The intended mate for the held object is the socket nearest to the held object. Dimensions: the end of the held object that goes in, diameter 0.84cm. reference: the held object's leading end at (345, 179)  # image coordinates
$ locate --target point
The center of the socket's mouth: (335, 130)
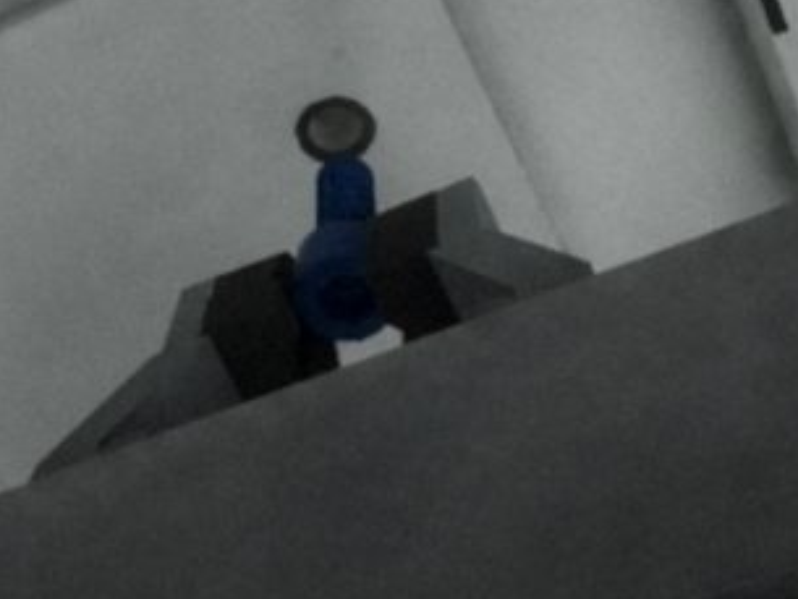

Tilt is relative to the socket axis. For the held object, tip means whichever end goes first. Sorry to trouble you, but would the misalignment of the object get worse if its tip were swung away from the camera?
Yes

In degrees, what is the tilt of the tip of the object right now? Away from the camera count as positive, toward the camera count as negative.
+2.4°

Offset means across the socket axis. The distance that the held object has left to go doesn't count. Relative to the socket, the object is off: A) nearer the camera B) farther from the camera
A

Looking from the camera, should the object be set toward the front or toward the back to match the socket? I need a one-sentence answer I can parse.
It should be set toward the back.

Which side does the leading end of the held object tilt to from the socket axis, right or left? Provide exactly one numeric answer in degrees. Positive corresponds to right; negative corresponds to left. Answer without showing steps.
3.6

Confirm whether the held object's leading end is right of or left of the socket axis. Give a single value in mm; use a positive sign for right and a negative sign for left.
1

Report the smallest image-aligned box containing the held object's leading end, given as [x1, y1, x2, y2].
[316, 154, 373, 204]

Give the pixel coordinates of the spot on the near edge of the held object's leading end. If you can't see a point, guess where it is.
(342, 153)

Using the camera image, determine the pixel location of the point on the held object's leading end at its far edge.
(348, 204)

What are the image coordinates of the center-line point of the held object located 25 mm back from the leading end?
(345, 282)

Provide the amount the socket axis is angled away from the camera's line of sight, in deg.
30.6°

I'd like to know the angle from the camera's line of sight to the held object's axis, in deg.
30.6°

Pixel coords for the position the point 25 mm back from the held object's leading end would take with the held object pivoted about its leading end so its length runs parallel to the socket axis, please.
(358, 288)

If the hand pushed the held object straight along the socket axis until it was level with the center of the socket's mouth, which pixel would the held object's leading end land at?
(336, 104)
